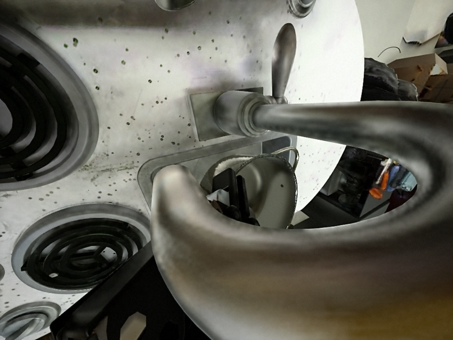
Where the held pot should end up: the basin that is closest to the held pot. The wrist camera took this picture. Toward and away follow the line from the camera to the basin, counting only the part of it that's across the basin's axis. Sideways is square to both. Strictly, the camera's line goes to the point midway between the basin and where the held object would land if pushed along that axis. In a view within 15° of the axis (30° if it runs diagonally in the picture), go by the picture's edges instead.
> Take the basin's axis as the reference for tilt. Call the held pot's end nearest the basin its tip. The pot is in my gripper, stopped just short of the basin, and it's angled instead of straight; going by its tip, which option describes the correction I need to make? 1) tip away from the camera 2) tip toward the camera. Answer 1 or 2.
2

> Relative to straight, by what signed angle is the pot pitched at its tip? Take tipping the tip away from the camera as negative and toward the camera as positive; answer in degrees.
-3°

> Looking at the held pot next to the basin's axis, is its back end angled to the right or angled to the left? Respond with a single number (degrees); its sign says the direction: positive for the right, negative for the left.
13

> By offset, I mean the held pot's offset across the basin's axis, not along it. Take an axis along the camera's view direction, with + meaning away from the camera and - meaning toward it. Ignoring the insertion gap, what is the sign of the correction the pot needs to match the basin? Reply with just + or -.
+

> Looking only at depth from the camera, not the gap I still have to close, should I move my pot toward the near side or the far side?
Toward the far side.

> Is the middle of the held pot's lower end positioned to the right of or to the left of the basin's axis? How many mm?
6.1 mm left

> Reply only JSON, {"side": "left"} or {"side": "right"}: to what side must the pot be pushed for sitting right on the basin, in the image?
{"side": "right"}
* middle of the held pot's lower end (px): [231, 194]
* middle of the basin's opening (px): [236, 194]
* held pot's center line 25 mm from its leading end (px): [242, 200]
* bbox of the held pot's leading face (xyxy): [197, 158, 257, 228]
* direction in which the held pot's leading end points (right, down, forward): [-0.55, -0.19, 0.82]
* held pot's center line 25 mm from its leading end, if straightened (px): [239, 204]
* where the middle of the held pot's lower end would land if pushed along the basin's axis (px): [224, 186]
